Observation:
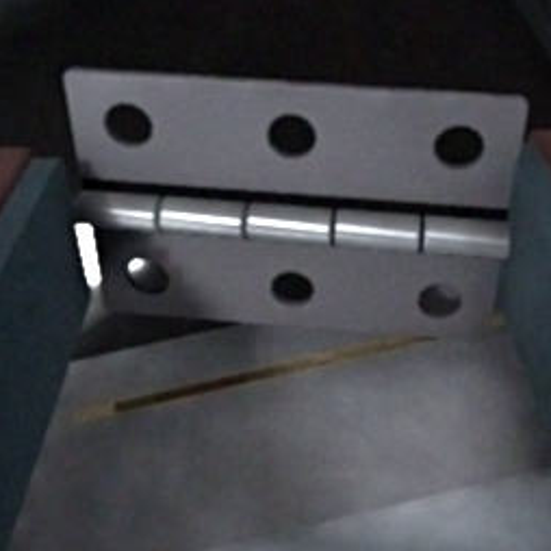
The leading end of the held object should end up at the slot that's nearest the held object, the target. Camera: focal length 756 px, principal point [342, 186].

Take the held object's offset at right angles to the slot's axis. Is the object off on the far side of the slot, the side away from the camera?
Yes

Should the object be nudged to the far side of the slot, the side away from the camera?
No

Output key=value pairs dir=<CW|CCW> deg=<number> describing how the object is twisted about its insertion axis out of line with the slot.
dir=CW deg=14

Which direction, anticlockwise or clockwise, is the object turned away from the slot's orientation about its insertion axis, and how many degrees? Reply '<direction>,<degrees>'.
clockwise,14

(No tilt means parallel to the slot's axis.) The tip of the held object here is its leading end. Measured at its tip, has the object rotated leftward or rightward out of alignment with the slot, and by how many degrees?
Leftward, 11°

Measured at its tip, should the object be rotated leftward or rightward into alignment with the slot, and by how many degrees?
Rightward, 11°

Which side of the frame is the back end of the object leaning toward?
Right

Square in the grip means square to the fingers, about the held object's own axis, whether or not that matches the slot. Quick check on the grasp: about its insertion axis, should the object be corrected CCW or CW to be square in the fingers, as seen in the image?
CCW

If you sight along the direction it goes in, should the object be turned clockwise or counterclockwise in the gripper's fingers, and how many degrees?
Counterclockwise, 9 degrees
